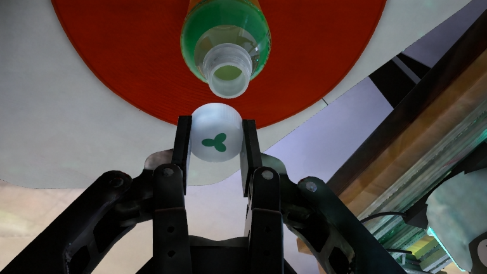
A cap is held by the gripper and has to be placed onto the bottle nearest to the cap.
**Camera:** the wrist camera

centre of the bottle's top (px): x=228, y=81
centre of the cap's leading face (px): x=215, y=124
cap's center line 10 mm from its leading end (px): x=215, y=135
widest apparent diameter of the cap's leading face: 54 px
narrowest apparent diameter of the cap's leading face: 44 px
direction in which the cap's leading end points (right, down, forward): [-0.07, -0.61, 0.79]
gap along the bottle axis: 29 mm
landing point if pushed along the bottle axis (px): x=215, y=98
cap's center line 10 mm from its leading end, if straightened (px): x=215, y=135
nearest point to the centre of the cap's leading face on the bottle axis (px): x=230, y=106

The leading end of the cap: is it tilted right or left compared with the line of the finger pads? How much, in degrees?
0 degrees

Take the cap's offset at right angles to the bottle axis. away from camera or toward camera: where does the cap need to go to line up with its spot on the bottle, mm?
toward camera, 12 mm

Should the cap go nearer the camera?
Yes

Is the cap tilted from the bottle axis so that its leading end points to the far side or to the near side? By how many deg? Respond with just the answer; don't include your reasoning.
0 degrees
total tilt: 0 degrees
